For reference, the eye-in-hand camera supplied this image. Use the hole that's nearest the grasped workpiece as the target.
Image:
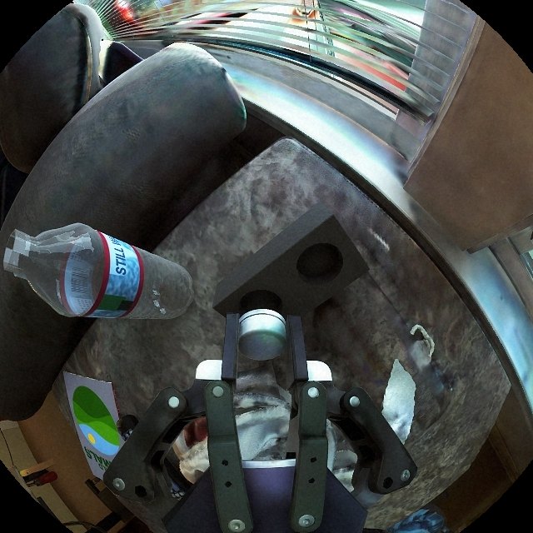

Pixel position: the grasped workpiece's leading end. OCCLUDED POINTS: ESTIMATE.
(261, 327)

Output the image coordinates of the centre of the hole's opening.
(260, 307)

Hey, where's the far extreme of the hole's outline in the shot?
(261, 323)

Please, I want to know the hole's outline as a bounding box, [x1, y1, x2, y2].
[238, 289, 282, 323]

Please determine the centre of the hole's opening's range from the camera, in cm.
15.2 cm

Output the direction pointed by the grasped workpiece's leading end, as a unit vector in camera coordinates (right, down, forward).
[-0.06, -0.51, 0.86]

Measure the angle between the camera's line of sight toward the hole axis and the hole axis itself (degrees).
41

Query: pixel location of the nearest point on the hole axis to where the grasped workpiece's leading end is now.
(261, 330)

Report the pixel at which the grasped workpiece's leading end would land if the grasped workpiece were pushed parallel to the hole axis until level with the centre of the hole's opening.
(260, 303)

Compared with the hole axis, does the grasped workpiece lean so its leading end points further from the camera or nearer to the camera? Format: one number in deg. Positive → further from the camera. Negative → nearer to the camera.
0

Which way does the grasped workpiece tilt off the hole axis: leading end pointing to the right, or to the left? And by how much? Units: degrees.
1 deg left

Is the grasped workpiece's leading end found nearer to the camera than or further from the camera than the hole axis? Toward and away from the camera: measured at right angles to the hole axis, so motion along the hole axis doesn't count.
nearer
